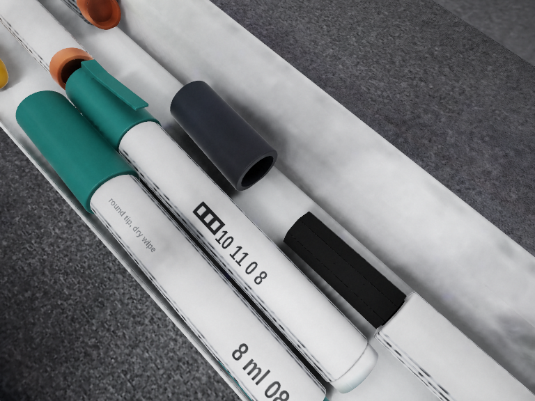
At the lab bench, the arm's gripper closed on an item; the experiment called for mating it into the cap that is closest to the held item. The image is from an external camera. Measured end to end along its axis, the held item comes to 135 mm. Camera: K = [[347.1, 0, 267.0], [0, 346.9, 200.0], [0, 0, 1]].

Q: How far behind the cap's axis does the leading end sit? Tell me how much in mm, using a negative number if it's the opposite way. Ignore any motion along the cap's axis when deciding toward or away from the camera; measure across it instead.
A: -4.1
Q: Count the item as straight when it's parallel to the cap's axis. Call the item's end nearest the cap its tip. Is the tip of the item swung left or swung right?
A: It's swung left.
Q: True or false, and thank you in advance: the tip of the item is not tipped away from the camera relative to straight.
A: False
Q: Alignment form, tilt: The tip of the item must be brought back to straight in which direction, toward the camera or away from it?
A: The tip must be brought back 6° toward the camera.
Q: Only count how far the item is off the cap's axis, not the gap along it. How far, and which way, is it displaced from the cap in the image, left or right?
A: 2.9 mm left
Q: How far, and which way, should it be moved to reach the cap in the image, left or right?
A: 2.9 mm right
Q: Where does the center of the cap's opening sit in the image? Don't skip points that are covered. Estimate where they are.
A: (256, 170)
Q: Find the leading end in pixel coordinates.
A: (297, 227)
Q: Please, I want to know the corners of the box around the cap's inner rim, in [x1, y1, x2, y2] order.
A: [240, 155, 272, 186]
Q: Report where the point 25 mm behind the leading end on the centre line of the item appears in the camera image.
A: (357, 280)
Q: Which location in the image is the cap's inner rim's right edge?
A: (272, 156)
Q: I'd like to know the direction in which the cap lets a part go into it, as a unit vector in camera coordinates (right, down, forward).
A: [-0.66, -0.71, 0.25]
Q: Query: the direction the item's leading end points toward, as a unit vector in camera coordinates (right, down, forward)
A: [-0.69, -0.63, 0.35]
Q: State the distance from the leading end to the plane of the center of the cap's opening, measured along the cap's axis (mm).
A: 25.5
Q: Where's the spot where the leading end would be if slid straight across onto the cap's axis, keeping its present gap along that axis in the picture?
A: (305, 222)
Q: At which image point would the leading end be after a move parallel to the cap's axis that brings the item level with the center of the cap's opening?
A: (248, 173)
